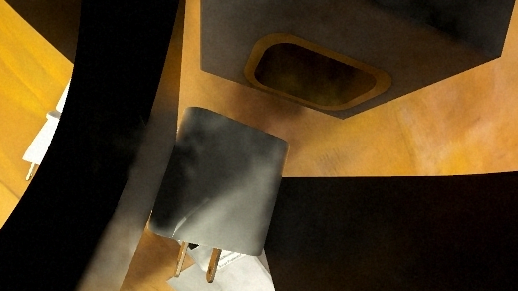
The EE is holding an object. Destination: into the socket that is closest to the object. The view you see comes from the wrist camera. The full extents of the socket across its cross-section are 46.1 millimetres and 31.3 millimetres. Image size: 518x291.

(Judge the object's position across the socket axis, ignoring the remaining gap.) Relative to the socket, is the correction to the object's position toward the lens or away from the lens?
Away from the lens

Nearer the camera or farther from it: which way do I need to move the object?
Farther from it.

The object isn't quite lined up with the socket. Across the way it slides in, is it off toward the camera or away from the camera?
toward

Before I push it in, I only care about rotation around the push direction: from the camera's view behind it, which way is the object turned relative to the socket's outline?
Clockwise

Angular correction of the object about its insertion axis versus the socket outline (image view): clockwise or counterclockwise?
counterclockwise

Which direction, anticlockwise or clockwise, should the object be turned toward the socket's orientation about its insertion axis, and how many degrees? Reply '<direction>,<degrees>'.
anticlockwise,8

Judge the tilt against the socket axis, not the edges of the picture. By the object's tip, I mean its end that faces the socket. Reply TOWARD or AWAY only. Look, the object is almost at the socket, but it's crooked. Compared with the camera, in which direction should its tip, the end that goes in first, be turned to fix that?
TOWARD

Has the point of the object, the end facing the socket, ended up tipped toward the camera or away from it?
Away from it

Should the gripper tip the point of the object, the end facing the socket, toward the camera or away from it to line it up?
Toward the camera

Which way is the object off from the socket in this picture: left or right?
left
